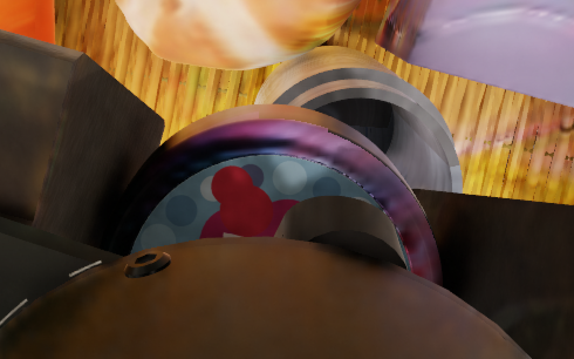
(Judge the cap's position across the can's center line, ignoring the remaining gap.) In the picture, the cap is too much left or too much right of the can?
Too much left
